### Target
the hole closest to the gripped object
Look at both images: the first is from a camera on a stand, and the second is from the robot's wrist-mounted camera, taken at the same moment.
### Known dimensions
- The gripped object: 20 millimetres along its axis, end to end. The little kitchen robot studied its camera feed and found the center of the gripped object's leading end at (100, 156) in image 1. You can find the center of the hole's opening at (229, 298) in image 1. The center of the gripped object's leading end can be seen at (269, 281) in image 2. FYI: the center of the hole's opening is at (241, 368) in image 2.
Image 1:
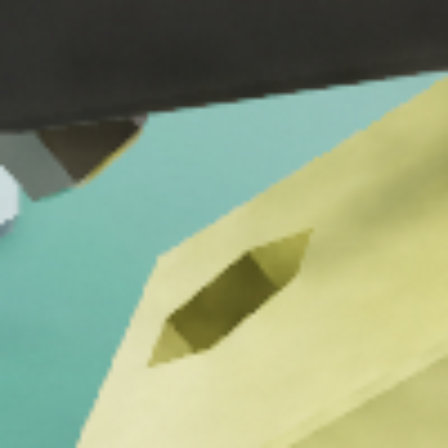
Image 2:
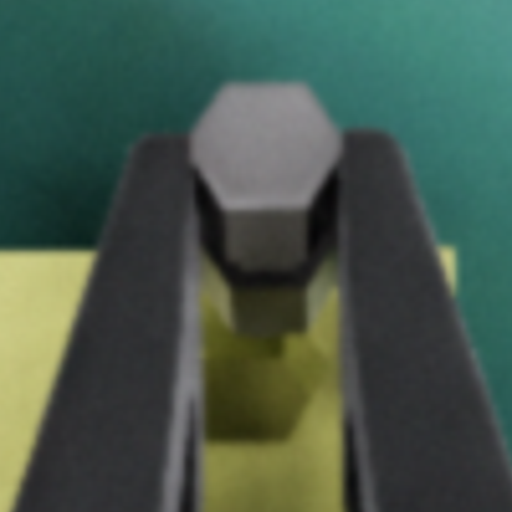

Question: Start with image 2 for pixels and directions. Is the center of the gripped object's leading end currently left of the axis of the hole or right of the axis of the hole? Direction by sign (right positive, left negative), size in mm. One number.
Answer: 2.2

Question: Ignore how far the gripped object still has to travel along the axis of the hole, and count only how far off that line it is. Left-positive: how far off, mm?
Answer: -2.2 mm

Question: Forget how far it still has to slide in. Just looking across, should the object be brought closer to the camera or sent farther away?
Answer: closer

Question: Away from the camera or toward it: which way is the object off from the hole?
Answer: away

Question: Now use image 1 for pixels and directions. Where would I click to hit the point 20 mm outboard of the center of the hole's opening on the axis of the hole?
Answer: (26, 46)

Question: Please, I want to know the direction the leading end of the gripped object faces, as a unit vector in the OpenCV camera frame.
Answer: [0.61, 0.75, 0.25]

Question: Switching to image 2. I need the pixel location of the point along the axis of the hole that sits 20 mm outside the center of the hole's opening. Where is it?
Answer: (236, 250)

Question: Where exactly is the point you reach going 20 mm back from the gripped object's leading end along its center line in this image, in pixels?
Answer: (264, 139)

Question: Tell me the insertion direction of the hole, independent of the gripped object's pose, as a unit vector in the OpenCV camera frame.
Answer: [-0.01, 0.46, 0.89]

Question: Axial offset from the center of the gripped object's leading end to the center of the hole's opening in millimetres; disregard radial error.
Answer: 11.4 mm

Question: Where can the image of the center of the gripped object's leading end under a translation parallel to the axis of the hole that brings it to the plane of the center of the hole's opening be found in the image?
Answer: (270, 346)

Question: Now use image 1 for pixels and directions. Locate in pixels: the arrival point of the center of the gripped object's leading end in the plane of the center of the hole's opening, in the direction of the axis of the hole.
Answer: (213, 295)
